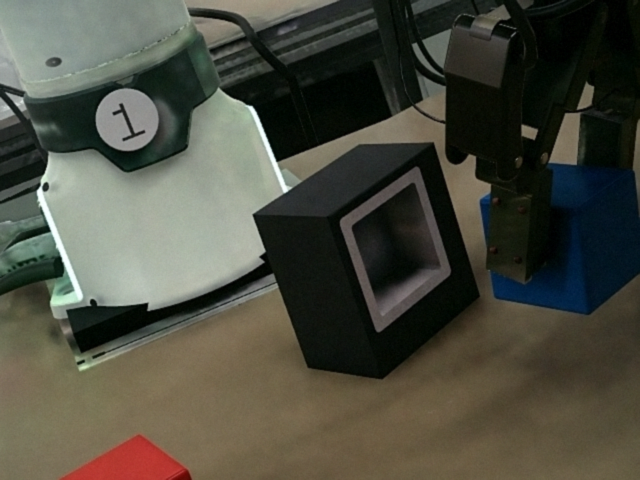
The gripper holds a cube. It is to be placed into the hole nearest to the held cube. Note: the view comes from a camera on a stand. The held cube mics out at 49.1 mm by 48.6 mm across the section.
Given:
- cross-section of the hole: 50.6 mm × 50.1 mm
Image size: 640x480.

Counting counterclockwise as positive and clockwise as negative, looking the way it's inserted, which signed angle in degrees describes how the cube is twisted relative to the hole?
-4.8°

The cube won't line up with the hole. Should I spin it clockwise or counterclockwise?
Spin it 4.8° counterclockwise.

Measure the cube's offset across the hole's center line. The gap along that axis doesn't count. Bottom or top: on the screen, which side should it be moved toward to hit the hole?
bottom

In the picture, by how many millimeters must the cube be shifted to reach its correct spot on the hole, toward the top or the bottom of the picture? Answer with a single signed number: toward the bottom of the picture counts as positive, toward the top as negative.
+11.5 mm

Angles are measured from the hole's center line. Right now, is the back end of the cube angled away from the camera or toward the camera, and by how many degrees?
Away from the camera, 3.2 degrees

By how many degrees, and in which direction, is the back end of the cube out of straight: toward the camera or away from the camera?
3.2°, away from the camera

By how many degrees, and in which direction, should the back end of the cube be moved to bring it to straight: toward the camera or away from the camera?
3.2°, toward the camera

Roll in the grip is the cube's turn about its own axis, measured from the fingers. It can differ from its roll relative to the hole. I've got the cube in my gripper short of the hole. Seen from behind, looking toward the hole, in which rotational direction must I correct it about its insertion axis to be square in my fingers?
Counter-clockwise

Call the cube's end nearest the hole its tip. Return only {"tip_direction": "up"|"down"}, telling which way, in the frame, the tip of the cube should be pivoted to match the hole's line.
{"tip_direction": "down"}

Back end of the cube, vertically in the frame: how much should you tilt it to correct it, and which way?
4.5°, up

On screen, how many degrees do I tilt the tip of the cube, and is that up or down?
4.5°, down

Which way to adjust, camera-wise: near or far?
Far.

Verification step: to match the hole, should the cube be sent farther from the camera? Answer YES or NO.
YES
